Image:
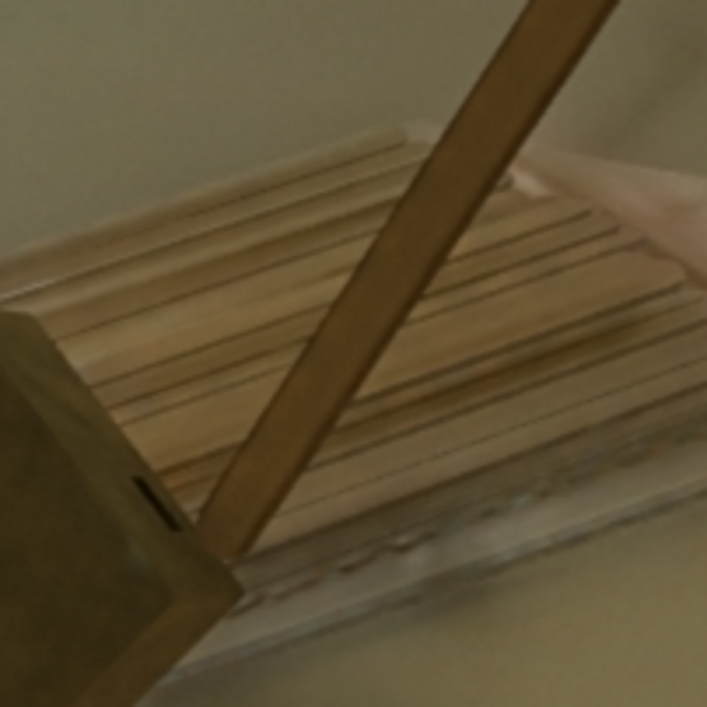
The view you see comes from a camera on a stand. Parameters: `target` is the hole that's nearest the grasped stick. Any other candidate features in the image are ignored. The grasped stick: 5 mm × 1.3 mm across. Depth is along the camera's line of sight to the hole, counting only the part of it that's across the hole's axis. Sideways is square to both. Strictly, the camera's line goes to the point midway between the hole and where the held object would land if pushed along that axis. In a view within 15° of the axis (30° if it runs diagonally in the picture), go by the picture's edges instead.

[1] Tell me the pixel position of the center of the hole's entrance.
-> (156, 504)
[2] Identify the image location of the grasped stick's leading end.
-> (212, 549)
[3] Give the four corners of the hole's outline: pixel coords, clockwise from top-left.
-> (128, 476), (141, 476), (184, 531), (171, 531)
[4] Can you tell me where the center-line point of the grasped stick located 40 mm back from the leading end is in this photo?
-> (500, 112)
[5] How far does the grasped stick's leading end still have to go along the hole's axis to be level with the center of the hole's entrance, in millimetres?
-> 1.1 mm
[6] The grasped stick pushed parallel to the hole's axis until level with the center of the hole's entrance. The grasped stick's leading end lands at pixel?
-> (202, 559)
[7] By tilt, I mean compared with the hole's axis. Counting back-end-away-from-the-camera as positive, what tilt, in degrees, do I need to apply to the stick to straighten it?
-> 7.8 degrees
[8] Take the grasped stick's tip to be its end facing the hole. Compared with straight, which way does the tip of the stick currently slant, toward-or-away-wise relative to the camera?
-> Away from the camera
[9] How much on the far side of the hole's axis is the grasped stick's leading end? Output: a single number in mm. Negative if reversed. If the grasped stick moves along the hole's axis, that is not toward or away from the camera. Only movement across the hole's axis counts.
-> -1.4
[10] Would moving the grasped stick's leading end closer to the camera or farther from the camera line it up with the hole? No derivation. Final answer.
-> Farther
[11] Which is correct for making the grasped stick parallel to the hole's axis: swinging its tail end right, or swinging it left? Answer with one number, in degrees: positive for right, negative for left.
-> 10.1
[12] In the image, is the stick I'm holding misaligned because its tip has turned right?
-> Yes
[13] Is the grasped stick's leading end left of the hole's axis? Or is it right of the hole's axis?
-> Right
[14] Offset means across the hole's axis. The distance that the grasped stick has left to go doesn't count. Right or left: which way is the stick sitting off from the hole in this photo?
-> right
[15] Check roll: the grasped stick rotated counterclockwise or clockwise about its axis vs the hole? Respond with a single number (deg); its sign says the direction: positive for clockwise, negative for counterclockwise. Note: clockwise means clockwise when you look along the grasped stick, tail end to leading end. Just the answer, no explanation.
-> -0.4
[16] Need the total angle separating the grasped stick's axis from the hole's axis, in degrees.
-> 12.8°
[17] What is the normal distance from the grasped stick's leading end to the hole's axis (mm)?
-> 5.8 mm
